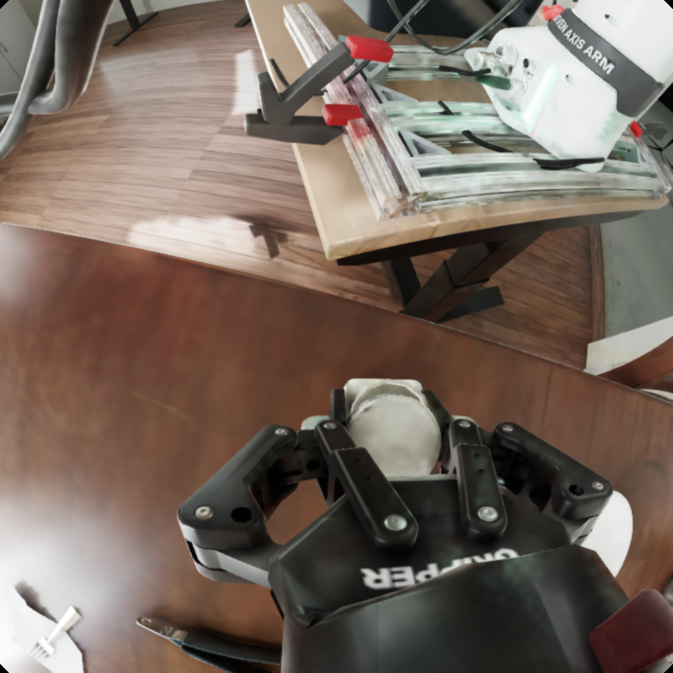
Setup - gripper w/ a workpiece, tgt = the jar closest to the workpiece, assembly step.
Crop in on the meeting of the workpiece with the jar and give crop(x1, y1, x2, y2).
crop(310, 380, 510, 580)
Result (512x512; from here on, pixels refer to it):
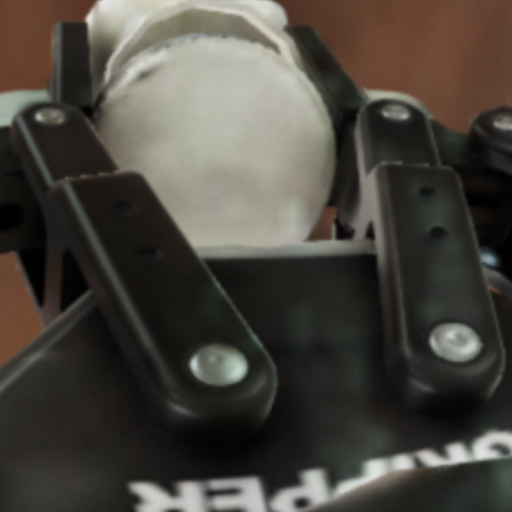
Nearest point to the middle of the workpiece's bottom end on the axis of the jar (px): [212, 104]
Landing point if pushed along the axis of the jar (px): [203, 156]
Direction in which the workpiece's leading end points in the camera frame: [-0.01, 0.20, 0.98]
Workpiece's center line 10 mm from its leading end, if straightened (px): [217, 164]
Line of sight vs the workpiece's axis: 13°
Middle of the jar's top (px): [209, 103]
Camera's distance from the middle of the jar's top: 15.1 cm
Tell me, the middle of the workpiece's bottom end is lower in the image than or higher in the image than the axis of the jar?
Lower
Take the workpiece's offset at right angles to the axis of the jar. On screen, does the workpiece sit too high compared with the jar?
No
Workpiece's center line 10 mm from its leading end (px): [216, 165]
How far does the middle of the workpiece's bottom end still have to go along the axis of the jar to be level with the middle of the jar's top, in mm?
Unclear when looking along the axis: probably 0 to 15 mm. A look from the side would help.
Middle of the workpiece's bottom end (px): [205, 158]
